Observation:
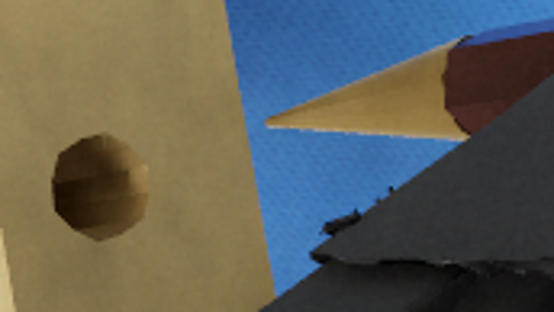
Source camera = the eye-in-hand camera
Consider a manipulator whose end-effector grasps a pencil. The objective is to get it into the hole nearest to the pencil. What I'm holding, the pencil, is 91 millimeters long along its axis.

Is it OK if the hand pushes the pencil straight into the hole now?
No. Shift the pencil 2.1 mm down in the image and 1.6 mm toward the camera. Then guide it straight in.
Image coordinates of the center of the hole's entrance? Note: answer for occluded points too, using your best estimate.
(101, 186)
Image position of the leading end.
(268, 122)
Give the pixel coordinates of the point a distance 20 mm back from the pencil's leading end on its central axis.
(482, 87)
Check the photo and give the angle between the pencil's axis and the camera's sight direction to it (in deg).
39°
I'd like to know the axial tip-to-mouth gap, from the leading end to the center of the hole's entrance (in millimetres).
17.9 mm
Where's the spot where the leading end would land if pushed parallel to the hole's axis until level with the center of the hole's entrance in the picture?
(115, 155)
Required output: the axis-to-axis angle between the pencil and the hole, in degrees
2°
